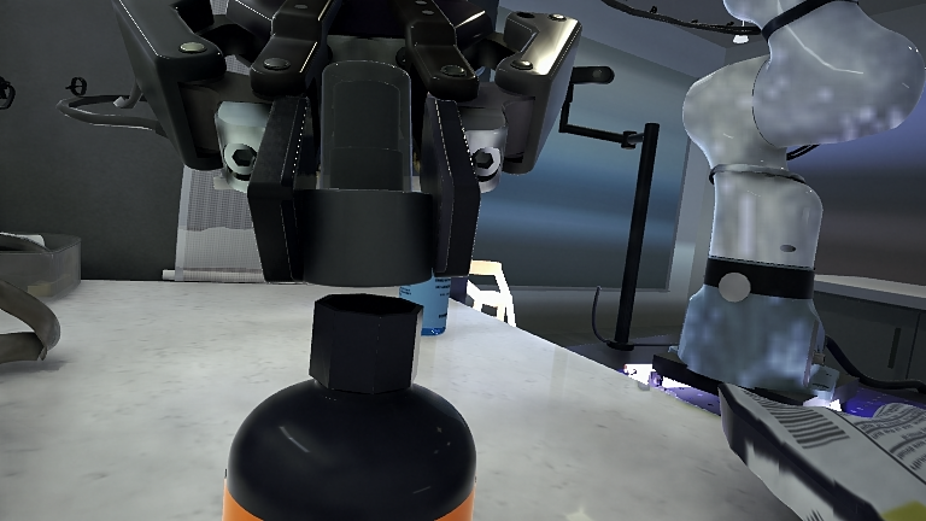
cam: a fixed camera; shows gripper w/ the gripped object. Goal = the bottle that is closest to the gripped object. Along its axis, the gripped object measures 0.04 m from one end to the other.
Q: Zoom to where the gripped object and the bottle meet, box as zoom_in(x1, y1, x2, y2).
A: zoom_in(200, 30, 610, 440)
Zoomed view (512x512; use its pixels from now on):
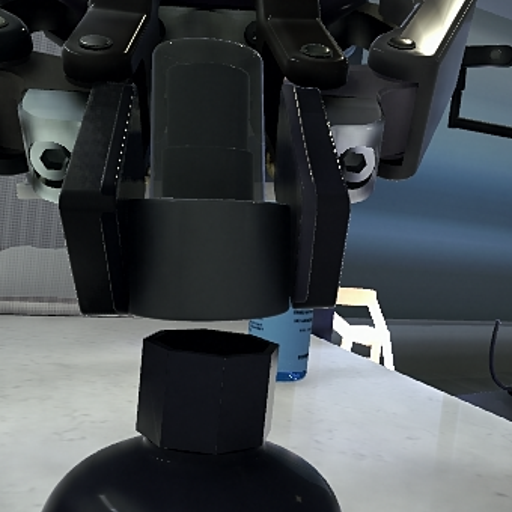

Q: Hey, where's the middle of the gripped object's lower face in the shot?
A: [208, 310]

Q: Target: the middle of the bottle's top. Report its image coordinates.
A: [212, 341]

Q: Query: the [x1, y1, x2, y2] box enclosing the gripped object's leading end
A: [123, 301, 289, 322]

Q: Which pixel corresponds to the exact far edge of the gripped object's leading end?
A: [210, 300]

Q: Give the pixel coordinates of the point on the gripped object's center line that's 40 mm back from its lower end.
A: [208, 52]

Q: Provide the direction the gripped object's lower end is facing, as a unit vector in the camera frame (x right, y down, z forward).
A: [-0.02, 1.00, 0.10]

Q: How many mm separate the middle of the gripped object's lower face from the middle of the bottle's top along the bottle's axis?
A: 4.1 mm

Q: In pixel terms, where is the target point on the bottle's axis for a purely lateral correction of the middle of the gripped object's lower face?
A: [215, 315]

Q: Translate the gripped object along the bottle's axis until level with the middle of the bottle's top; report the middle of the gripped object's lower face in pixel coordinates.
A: [206, 335]

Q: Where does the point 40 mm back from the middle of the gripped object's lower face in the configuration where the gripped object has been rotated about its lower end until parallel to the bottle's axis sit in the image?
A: [232, 53]

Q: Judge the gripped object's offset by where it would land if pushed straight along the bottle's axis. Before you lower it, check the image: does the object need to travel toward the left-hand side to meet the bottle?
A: No

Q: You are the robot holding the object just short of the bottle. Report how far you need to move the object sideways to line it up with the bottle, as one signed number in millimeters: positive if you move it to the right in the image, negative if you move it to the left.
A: +1.1 mm

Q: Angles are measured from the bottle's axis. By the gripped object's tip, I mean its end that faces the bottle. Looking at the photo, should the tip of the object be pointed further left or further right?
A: It should be pointed further left.

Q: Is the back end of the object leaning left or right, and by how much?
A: Left, 5°

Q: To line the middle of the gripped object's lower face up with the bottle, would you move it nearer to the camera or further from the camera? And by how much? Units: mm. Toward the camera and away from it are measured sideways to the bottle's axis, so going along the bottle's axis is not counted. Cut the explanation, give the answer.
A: nearer, 4.5 mm

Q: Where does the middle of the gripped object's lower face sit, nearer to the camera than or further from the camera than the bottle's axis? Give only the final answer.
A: further

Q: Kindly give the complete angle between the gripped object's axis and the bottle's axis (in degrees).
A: 5°
